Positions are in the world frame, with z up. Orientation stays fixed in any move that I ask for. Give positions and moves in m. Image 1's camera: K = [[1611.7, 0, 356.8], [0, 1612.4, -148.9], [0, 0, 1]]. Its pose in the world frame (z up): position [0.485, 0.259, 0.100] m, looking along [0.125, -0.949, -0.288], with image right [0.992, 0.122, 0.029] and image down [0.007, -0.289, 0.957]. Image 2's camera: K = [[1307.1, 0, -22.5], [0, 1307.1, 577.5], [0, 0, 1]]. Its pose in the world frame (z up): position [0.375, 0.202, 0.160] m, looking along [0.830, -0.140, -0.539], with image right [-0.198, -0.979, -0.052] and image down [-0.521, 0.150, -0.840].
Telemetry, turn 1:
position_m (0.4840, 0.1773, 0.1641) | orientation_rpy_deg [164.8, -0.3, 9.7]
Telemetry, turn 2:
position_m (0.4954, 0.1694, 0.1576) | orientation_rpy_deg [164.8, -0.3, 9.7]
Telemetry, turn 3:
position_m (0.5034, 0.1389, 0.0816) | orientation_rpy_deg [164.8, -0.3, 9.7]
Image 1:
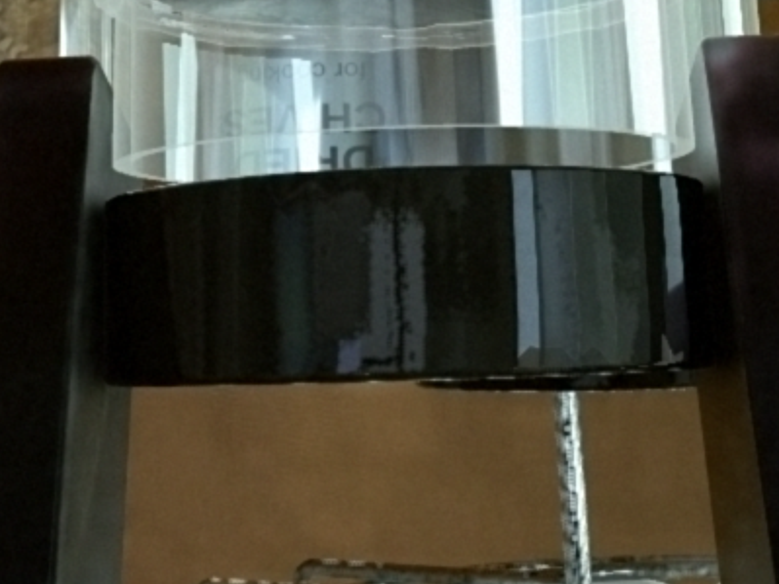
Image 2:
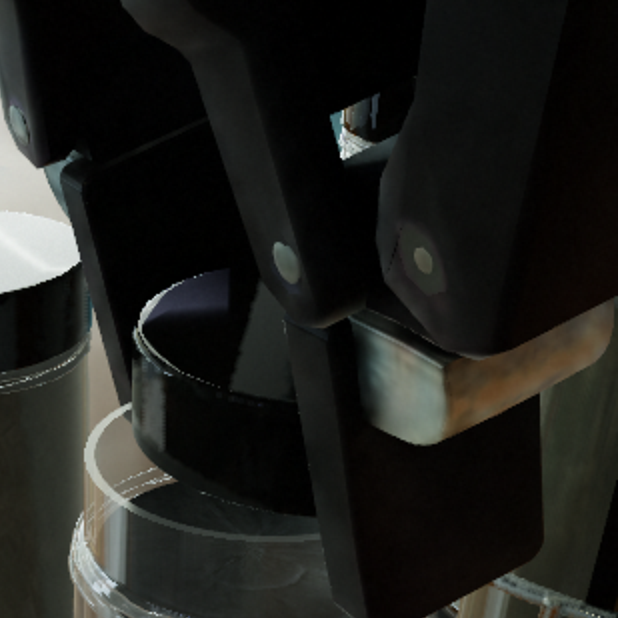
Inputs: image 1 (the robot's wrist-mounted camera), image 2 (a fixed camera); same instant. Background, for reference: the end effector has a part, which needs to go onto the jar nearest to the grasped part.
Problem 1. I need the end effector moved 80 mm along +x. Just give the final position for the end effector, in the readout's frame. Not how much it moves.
(0.5834, 0.1389, 0.0816)
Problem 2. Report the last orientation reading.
[164.8, -0.3, 9.7]
